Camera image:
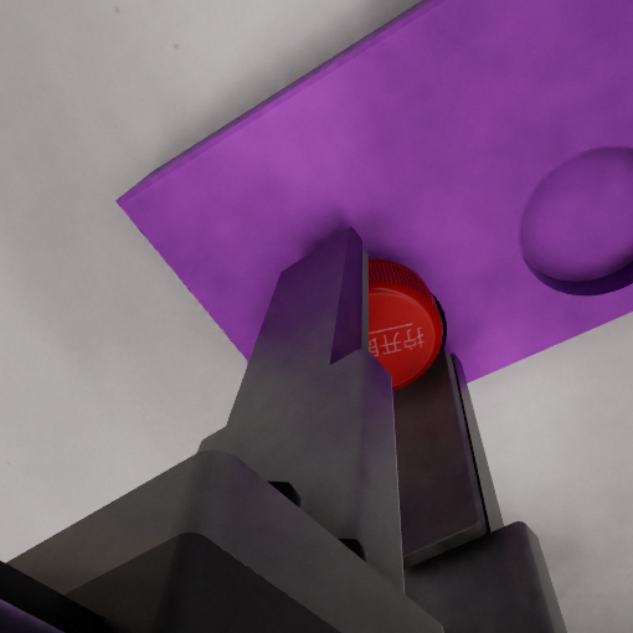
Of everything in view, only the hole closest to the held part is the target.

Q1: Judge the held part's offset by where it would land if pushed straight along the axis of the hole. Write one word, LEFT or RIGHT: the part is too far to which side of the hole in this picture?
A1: LEFT
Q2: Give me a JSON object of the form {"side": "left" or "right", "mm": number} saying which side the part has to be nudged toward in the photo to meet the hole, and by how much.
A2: {"side": "right", "mm": 1}
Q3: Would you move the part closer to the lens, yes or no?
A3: No
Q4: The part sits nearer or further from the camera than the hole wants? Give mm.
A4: Nearer, 6 mm.
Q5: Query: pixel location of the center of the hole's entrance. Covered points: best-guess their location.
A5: [375, 333]
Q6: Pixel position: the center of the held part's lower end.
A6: [372, 315]
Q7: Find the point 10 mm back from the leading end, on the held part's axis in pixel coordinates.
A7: [377, 337]
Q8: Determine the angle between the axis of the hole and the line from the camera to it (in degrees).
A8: 32°
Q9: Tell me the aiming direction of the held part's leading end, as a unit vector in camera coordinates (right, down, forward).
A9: [-0.12, -0.46, 0.88]
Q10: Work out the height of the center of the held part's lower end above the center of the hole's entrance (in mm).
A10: 2 mm
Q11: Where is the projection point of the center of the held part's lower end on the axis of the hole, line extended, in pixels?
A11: [375, 338]
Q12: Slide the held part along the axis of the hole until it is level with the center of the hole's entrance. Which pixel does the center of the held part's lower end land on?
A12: [372, 310]
